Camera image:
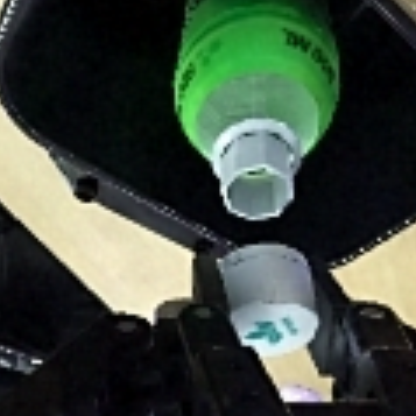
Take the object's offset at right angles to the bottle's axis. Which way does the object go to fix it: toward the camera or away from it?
Toward the camera, 5.3 mm.
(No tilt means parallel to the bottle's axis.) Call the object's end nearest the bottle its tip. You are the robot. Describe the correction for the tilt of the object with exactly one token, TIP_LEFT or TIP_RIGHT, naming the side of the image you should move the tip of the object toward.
TIP_RIGHT
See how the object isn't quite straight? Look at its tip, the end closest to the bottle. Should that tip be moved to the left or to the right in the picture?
Right
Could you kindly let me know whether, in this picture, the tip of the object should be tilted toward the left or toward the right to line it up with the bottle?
The tip should be tilted toward the right.
